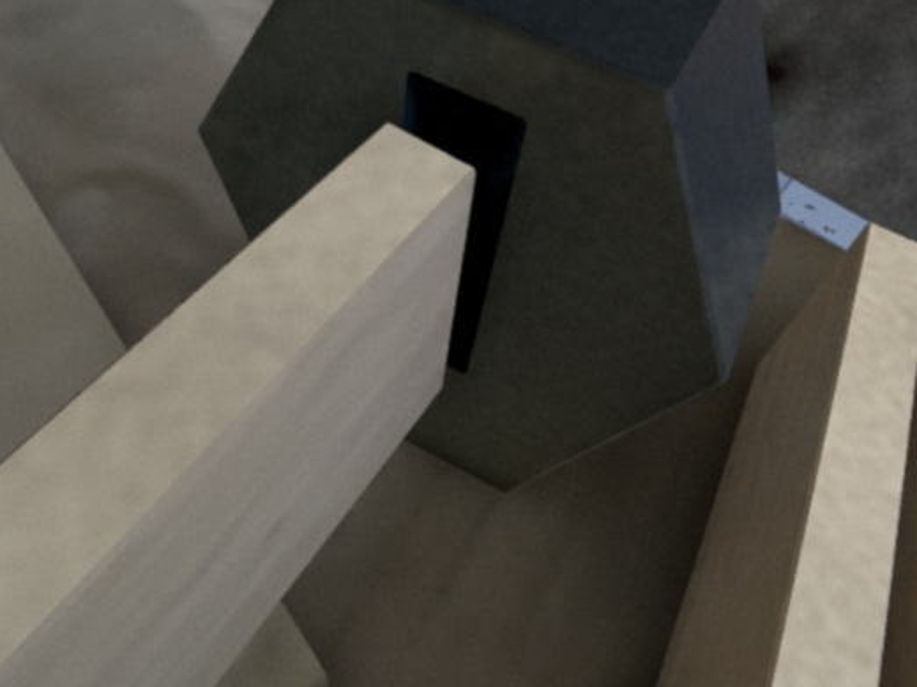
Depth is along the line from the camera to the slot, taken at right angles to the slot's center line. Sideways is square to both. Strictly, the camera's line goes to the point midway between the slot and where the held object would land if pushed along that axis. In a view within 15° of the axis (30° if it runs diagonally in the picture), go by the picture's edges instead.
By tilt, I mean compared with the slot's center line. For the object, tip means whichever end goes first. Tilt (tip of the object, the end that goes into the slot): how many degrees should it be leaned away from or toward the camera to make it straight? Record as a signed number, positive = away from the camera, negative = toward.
5°
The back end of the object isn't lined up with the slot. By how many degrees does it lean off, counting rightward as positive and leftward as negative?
-3°
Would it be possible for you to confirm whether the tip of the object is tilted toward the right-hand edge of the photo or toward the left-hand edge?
It is tilted toward the right-hand edge.
